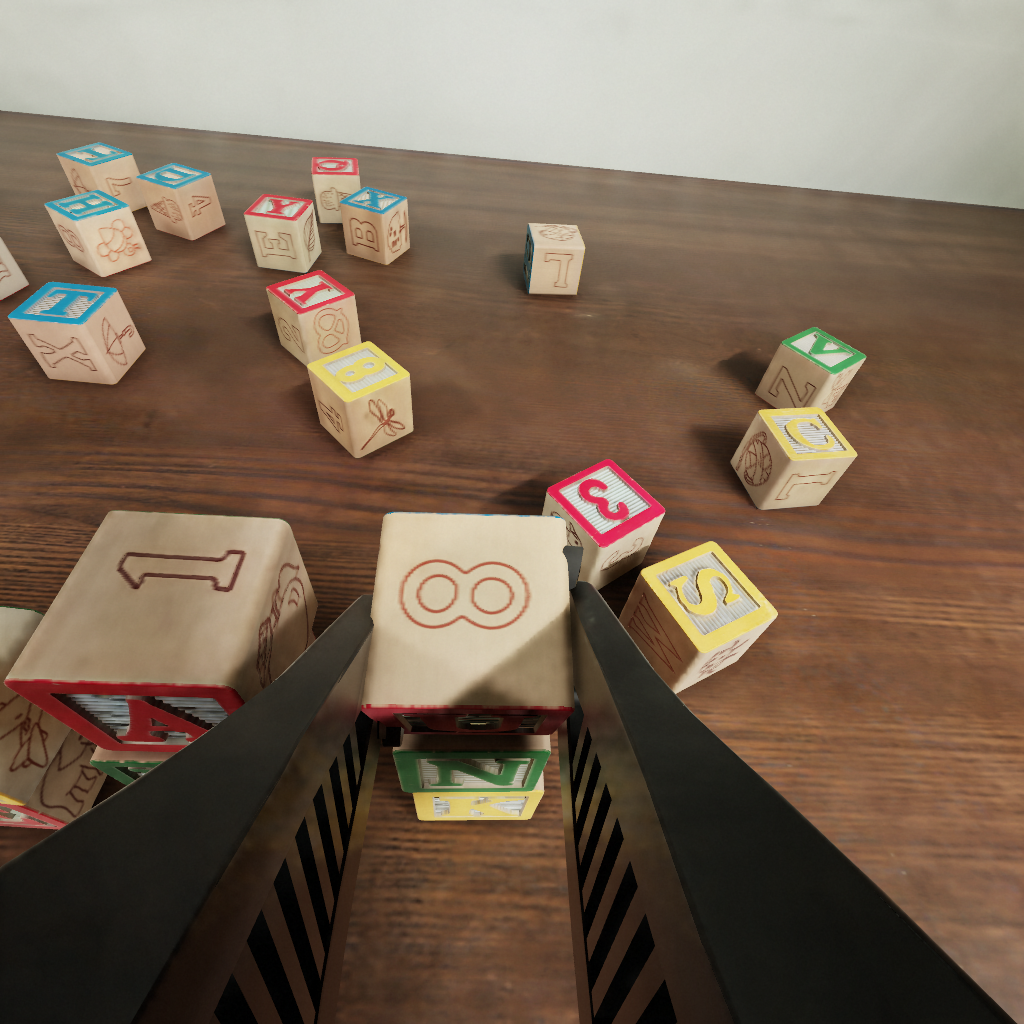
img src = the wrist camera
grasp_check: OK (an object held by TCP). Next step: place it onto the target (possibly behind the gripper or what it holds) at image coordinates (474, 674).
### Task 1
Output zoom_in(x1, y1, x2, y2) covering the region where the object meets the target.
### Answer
zoom_in(350, 530, 670, 850)
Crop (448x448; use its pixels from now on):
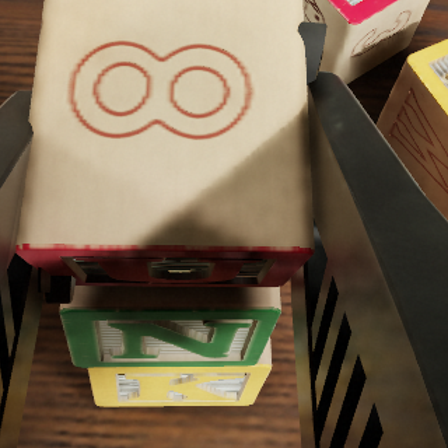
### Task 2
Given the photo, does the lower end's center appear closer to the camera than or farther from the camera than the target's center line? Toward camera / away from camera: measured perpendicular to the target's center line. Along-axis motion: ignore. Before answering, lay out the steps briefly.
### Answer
Lower end at (173, 171), target at (173, 201)
Gap along the axis ≈ 6.1 mm
Pushed straight on, it lands at (172, 190)
Its miss has a component of 11.3 px farther from the camera
Scale that way ≈ 6.6 px/mm
Offset = 11.3 / 6.6 = 1.7 mm
Answer: Farther
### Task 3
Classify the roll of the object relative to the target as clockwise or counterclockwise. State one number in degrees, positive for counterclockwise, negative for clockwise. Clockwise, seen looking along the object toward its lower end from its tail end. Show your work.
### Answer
Across its lower end, its midline runs from (66, 169) to (279, 173)
Matched to the target, that would run from (66, 171) to (279, 171)
So it's rolled about 1° clockwise
Answer: -1
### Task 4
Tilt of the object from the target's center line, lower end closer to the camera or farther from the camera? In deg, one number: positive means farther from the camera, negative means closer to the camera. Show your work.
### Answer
If it were straight, the object would be seen about 26° from end-on
It's seen about 14° from end-on
Its tail end leans 26 - 14 = 12° closer to the camera, so its lower end points farther from the camera
Answer: 12
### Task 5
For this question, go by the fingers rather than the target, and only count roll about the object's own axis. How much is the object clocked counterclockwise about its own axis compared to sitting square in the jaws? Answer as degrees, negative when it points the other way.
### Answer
-2
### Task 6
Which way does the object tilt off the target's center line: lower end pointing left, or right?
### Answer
Right
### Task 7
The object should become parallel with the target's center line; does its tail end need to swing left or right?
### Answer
Right
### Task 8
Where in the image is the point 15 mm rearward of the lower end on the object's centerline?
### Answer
(172, 140)
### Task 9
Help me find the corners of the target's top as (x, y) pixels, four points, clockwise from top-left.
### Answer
(80, 107), (268, 110), (282, 311), (58, 312)
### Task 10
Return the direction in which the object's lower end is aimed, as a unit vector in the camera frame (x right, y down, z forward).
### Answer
[-0.05, 0.47, 0.88]
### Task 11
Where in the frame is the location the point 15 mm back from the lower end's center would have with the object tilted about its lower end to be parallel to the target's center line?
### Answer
(177, 117)
